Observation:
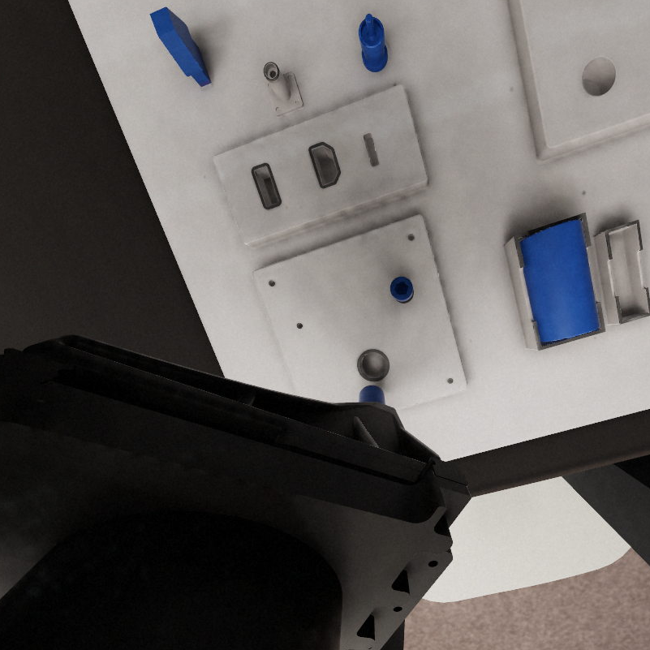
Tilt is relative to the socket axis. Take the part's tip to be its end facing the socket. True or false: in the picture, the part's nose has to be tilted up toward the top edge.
False
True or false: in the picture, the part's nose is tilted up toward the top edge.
True
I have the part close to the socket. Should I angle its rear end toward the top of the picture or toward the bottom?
Top
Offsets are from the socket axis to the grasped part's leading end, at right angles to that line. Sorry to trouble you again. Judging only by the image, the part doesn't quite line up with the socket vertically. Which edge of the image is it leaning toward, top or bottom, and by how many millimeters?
Bottom, 18.1 mm
